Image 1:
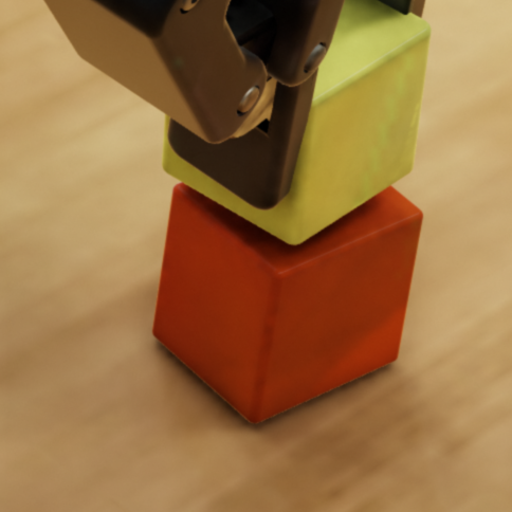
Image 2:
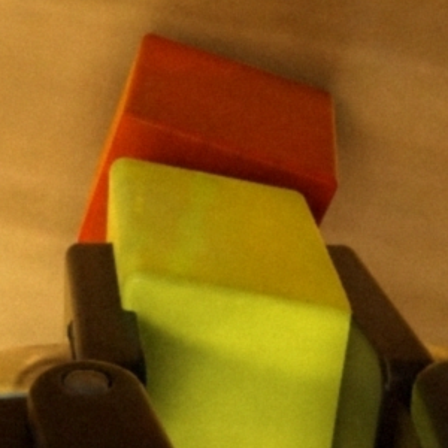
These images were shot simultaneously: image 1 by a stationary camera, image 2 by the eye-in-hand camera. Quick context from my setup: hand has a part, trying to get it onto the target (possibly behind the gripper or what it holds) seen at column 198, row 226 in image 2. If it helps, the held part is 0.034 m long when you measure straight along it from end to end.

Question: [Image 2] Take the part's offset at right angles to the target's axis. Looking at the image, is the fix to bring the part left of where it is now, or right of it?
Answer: The fix is to bring it left.
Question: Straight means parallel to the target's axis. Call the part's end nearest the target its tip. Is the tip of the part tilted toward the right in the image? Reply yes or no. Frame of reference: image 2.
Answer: no
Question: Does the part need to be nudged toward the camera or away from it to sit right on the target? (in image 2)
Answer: Toward it
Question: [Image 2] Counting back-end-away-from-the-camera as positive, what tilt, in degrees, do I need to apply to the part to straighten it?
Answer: 3 degrees
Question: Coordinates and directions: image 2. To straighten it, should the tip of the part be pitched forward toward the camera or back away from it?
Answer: The tip should be pitched forward toward the camera.
